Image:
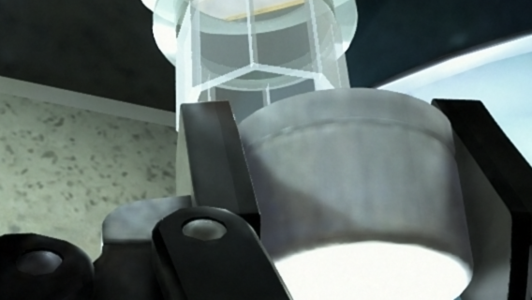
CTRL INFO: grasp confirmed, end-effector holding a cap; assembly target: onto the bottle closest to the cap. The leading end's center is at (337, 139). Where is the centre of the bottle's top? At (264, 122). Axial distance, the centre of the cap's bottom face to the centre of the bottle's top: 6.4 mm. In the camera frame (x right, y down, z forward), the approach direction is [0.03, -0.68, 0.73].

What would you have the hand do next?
Swing the cap's back end 12.0° toward the camera, pivoting on its leading end. Move the cap 0.0104 m left and 0.0026 m away from the camera. Then guide it straight on.
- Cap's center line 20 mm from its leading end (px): (354, 275)
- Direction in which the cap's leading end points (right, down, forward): [0.01, -0.82, 0.58]
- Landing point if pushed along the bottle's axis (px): (332, 105)
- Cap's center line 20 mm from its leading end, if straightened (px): (355, 261)
